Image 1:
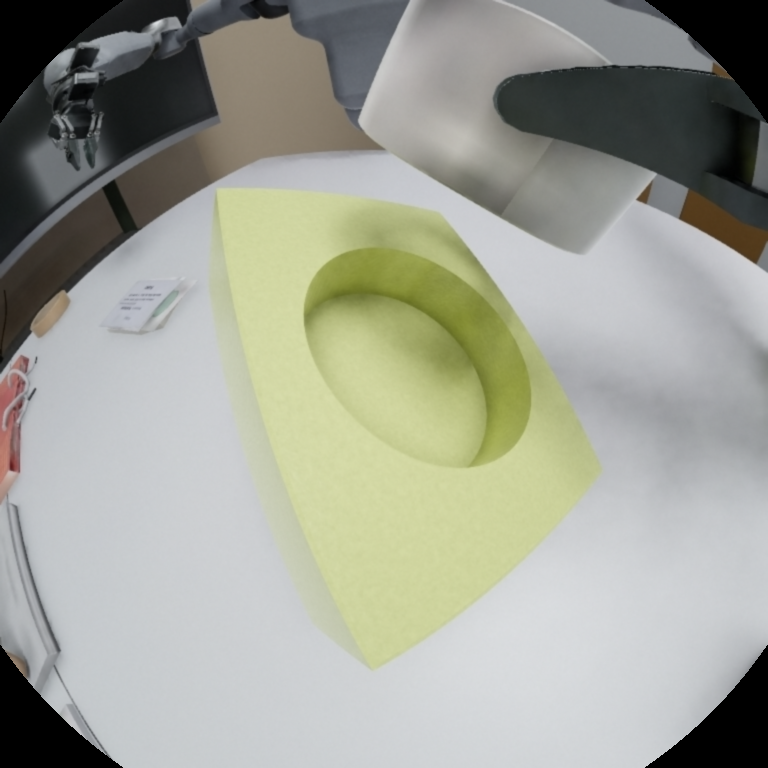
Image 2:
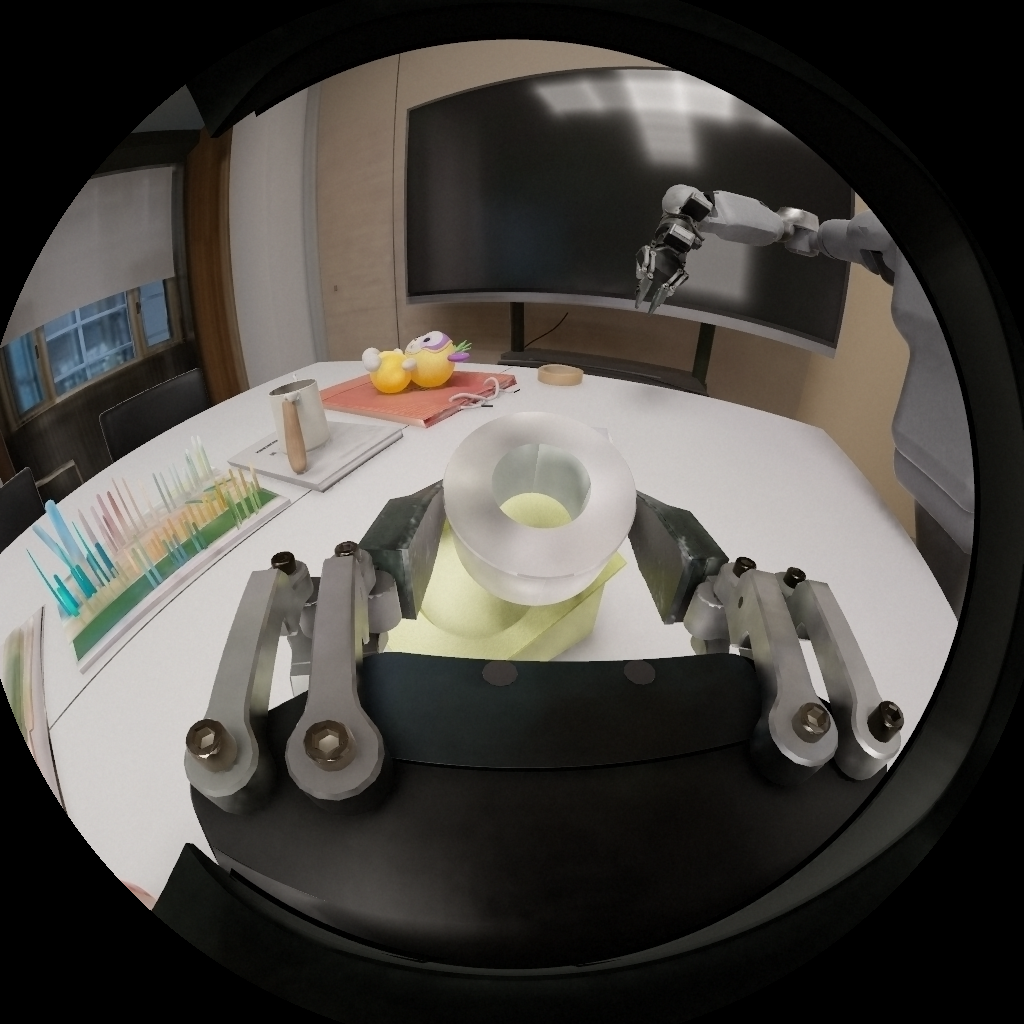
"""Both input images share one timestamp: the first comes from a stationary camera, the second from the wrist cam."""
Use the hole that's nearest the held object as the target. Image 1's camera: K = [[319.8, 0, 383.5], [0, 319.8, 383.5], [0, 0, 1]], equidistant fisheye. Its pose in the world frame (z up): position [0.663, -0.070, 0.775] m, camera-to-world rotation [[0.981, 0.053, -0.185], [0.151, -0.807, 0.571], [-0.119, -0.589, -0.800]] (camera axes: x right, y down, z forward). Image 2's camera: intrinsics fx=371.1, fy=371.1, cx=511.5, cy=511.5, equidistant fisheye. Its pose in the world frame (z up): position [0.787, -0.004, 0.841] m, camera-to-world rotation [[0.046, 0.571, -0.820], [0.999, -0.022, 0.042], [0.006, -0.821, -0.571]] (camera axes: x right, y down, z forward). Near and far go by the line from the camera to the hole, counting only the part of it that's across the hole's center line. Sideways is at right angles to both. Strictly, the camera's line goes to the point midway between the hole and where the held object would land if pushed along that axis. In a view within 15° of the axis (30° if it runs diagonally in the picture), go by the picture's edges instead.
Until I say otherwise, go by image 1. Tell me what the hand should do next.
Swing the held object's tail end 4° right, pivoting on its leading end. Move the held object 15 mm right and 22 mm to the near side. Then slide it straight in.
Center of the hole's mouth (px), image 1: (436, 336)
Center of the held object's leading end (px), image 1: (483, 169)
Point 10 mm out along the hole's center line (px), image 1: (459, 310)
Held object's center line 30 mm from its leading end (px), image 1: (545, 71)
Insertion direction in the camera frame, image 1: [-0.42, 0.48, 0.77]
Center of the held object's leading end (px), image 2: (533, 527)
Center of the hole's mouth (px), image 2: (473, 569)
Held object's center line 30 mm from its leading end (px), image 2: (540, 487)
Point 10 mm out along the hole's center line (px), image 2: (471, 564)
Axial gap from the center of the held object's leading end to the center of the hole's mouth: 34 mm
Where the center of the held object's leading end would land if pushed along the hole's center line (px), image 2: (526, 553)
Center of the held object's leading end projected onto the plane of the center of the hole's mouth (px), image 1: (416, 264)
